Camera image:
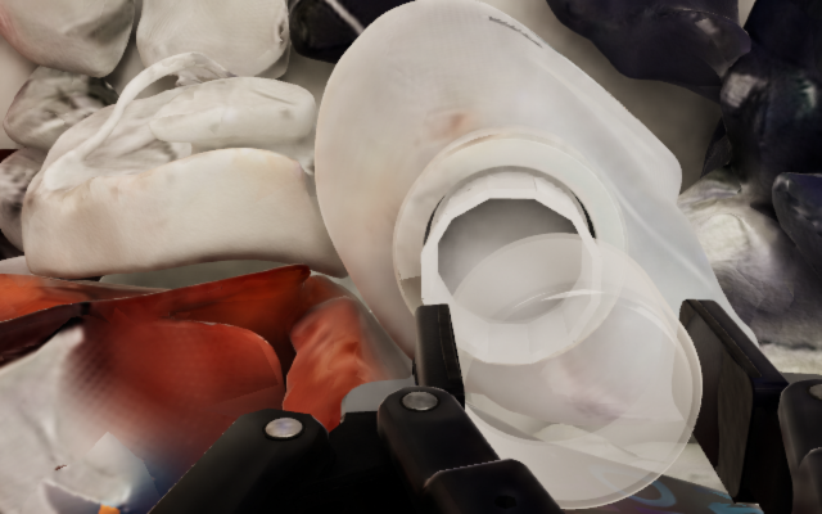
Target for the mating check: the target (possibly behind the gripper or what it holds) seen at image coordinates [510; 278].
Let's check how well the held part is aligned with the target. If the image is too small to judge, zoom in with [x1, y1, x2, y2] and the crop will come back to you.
[330, 104, 740, 514]
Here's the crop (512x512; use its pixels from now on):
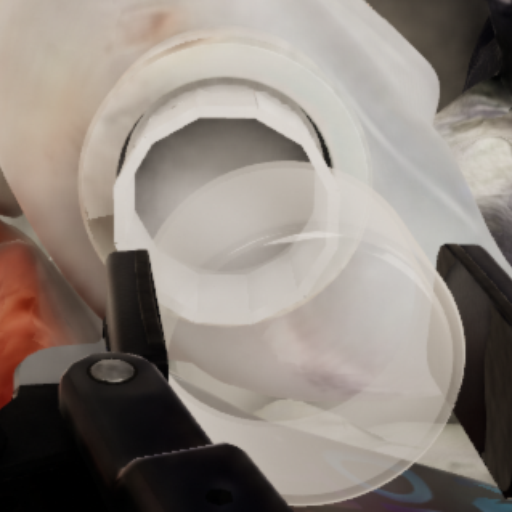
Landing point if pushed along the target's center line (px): (274, 269)
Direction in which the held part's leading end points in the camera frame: [-0.02, -0.30, 0.95]
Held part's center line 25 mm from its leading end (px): (311, 370)
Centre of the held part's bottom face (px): (279, 298)
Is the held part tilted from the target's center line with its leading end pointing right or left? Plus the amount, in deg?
Left, 6°
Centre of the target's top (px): (225, 217)
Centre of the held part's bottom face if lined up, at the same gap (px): (226, 242)
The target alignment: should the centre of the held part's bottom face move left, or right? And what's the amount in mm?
Left, 7.2 mm
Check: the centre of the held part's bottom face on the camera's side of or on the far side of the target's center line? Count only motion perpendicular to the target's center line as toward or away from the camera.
Far side
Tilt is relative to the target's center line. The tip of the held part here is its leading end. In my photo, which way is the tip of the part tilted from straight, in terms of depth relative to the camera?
Toward the camera
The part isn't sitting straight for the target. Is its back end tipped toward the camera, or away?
Away
